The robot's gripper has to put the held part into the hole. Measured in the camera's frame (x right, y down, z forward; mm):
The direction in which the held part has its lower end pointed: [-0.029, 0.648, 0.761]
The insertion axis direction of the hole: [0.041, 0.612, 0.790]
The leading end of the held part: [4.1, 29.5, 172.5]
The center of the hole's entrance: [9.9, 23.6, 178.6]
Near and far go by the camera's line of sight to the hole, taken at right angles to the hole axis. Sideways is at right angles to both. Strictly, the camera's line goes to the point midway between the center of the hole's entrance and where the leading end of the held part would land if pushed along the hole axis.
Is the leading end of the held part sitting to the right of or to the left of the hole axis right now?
left
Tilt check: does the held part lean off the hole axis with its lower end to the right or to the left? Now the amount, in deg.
4° left
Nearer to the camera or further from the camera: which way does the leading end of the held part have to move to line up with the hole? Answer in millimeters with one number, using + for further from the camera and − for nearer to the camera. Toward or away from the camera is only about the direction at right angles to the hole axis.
+8.5
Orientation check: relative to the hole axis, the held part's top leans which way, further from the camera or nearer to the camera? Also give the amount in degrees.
3° further
